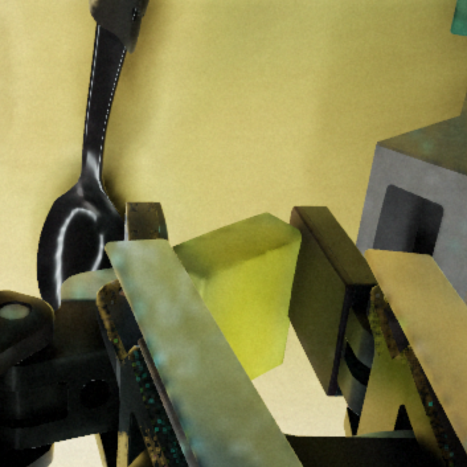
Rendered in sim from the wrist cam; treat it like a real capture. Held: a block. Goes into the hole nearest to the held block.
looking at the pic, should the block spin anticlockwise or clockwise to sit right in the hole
anticlockwise
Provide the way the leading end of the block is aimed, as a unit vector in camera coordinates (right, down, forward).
[0.78, -0.34, 0.52]
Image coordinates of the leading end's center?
(276,288)
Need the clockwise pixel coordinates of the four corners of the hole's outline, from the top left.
(386,182), (445,204), (408,349), (356,322)
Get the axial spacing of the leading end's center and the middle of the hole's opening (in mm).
28
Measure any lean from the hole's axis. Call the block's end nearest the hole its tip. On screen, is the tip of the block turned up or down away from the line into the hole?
up
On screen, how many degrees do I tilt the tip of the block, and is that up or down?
2°, down
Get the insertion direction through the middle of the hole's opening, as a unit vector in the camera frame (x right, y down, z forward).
[0.78, -0.31, 0.54]
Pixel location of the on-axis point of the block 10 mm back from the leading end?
(242,304)
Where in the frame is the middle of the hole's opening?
(397,267)
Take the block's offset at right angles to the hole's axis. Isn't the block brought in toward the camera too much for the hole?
No
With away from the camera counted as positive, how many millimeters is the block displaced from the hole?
8 mm
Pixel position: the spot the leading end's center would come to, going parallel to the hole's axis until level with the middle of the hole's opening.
(359,252)
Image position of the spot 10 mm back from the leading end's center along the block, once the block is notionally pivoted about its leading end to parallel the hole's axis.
(243,302)
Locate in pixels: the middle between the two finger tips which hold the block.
(220,249)
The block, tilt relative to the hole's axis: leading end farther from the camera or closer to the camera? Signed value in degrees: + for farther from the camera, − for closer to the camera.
-1
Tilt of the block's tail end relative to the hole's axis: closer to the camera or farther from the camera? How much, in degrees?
1° farther
